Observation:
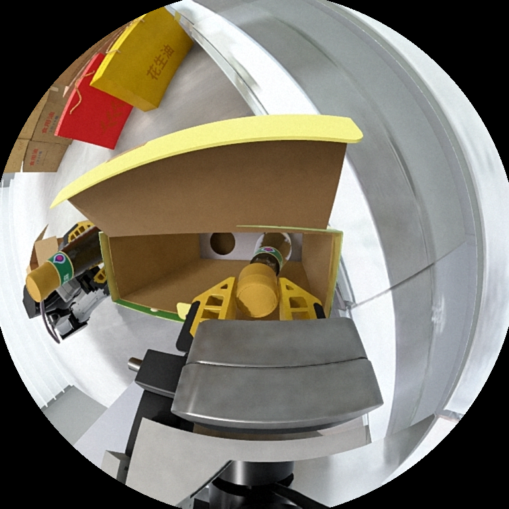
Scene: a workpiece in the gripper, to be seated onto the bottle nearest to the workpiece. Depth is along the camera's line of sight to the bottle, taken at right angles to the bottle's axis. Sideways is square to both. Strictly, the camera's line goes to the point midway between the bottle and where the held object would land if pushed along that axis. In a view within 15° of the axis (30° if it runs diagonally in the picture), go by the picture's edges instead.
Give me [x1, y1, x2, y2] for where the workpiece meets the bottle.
[200, 240, 300, 340]
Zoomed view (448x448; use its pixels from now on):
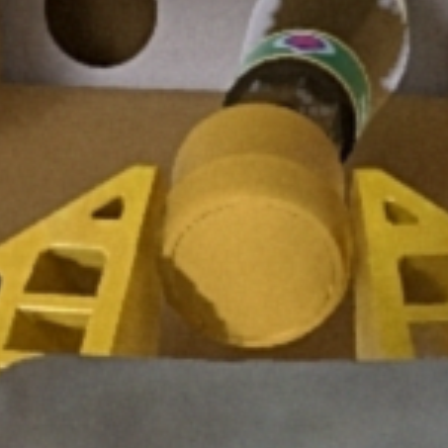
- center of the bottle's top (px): (269, 163)
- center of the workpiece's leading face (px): (257, 181)
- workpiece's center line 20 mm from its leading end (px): (254, 232)
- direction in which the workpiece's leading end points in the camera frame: [0.05, -0.32, 0.95]
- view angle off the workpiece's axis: 27°
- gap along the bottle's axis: 12.6 mm
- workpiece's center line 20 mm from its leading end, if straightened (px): (238, 220)
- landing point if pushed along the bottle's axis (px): (268, 161)
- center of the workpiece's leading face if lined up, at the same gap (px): (259, 183)
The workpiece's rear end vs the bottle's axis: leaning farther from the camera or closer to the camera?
farther
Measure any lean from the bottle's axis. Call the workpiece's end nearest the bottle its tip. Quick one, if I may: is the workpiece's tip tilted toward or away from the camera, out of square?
Toward
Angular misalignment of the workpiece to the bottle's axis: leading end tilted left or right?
left
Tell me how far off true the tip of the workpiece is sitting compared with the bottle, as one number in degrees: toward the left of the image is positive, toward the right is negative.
10°
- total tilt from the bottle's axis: 11°
